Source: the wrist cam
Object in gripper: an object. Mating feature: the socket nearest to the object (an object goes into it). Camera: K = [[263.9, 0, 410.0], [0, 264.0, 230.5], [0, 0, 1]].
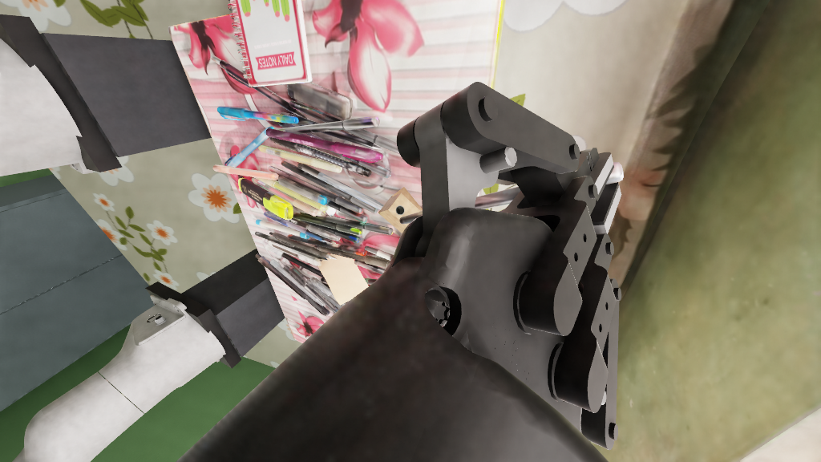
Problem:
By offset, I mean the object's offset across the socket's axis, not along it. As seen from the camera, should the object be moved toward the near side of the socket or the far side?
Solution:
far

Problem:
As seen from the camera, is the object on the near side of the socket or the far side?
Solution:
near

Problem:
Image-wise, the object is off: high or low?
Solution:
Low

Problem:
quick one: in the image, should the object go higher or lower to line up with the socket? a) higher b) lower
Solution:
a

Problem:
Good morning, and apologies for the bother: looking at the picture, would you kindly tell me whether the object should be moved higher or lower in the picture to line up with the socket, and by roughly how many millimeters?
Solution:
Higher, by 9.7 mm

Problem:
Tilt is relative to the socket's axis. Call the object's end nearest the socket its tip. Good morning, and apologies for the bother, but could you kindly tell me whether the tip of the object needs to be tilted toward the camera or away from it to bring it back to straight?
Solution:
Away
